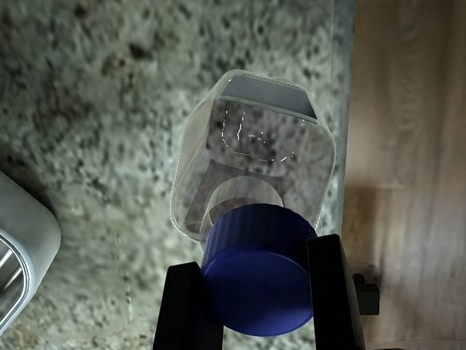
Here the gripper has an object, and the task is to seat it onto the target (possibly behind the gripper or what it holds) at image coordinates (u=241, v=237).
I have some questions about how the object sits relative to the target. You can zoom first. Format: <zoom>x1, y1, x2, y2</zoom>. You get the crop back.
<zoom>170, 90, 430, 350</zoom>
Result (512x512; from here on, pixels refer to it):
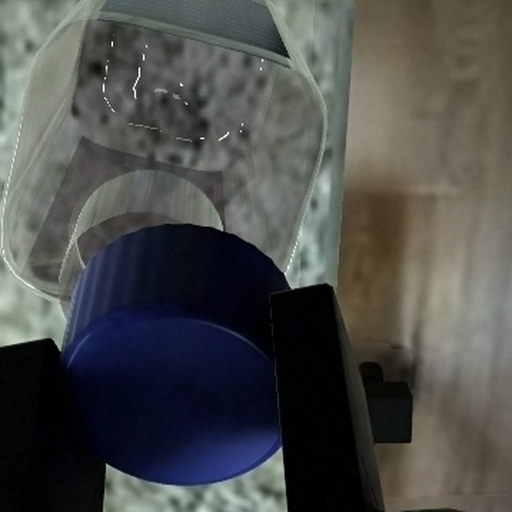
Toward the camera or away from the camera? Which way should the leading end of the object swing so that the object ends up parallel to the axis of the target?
away
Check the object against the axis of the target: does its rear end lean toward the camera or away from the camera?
away
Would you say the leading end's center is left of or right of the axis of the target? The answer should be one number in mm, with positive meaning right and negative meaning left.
6.3
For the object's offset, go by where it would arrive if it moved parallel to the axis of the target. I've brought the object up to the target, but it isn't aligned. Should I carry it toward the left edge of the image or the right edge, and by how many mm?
The left edge, 6.3 mm
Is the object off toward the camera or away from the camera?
toward the camera
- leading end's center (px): [183, 318]
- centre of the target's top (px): [141, 291]
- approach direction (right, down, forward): [0.08, -0.30, 0.95]
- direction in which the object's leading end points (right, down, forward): [0.10, -0.49, 0.86]
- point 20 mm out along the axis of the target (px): [132, 356]
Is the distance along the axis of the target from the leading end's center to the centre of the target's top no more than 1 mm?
no
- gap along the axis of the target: 13.8 mm
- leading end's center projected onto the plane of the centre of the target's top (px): [184, 276]
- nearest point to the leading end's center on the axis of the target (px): [135, 334]
